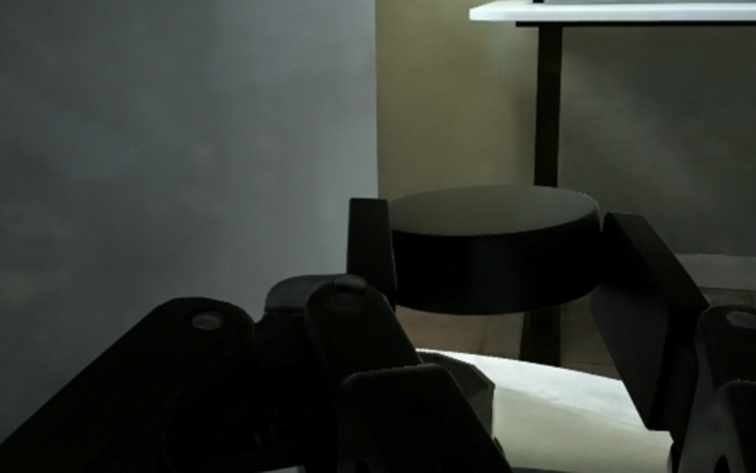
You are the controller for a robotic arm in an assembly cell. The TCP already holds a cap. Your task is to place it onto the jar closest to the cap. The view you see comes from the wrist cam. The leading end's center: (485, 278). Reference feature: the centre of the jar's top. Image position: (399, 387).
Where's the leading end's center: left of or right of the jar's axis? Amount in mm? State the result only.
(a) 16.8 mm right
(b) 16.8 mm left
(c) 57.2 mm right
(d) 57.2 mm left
a
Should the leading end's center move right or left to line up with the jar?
Left
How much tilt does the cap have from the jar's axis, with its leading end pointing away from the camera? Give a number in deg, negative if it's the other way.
-1
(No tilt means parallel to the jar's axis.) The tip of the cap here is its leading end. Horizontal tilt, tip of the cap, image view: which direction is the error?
Right
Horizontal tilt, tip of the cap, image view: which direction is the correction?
Left
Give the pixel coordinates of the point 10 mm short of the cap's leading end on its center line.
(481, 229)
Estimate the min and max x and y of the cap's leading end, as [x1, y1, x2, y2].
[372, 248, 602, 317]
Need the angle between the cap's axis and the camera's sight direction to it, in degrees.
73°
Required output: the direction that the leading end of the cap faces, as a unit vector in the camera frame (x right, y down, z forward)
[0.08, 0.98, 0.15]
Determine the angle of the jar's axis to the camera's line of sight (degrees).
65°
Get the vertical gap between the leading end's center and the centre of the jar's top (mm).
23.3 mm
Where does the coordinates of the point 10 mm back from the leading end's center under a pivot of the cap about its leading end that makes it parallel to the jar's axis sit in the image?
(485, 229)
